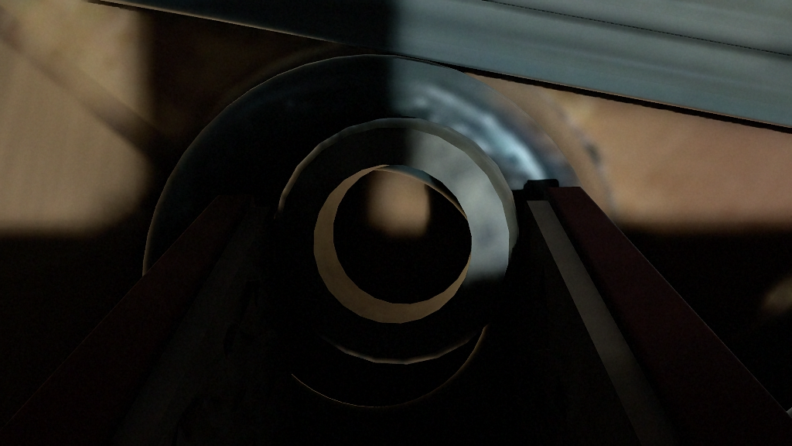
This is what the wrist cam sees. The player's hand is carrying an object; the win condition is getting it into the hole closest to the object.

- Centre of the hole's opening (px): [364, 295]
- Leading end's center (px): [402, 234]
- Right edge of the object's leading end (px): [520, 235]
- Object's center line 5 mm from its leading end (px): [396, 240]
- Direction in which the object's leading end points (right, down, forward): [0.12, -0.09, 0.99]
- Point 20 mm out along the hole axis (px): [332, 336]
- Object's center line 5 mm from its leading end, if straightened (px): [398, 238]
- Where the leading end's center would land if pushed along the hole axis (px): [404, 232]
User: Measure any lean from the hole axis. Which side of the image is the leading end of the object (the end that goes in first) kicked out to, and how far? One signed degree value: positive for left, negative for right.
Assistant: -2°
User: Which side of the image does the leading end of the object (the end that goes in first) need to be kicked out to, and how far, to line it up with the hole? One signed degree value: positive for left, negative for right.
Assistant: 2°
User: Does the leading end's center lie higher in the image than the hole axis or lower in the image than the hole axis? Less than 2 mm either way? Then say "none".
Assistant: Higher
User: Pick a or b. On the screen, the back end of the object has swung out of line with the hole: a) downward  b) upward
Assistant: a
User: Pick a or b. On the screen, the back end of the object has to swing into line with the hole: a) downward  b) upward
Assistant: b
